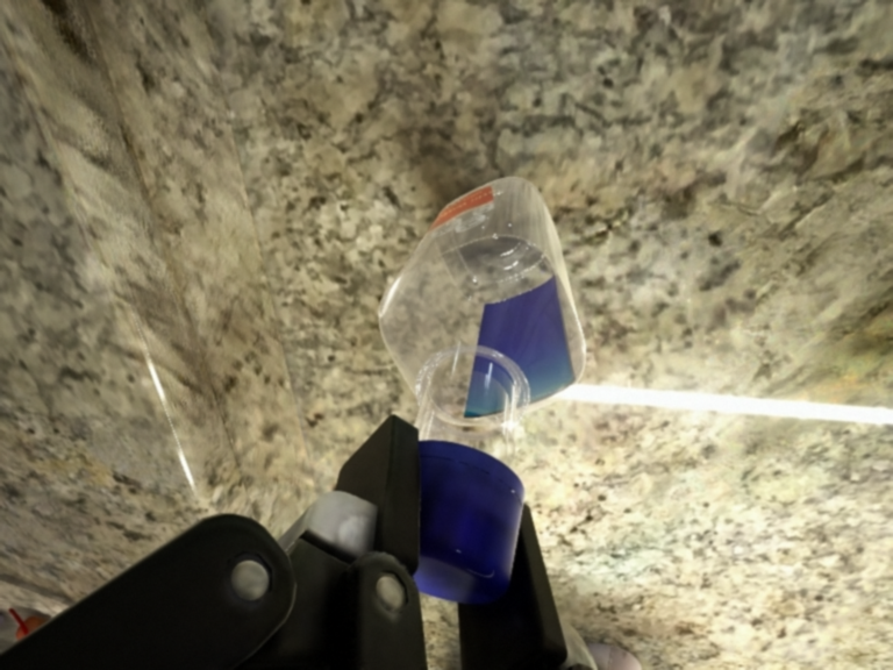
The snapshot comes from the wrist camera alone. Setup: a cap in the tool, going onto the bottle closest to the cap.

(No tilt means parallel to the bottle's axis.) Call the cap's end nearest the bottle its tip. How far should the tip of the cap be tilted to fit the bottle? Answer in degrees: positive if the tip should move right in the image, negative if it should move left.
-5°

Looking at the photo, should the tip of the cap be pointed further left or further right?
It should be pointed further left.

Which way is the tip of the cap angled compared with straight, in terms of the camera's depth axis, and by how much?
Toward the camera, 17°

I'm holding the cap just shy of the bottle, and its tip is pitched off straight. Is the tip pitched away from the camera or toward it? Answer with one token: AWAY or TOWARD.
TOWARD

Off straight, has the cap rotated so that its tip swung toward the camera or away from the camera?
Toward the camera

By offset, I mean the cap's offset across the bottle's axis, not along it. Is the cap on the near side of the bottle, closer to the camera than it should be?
No

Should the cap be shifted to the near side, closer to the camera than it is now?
Yes
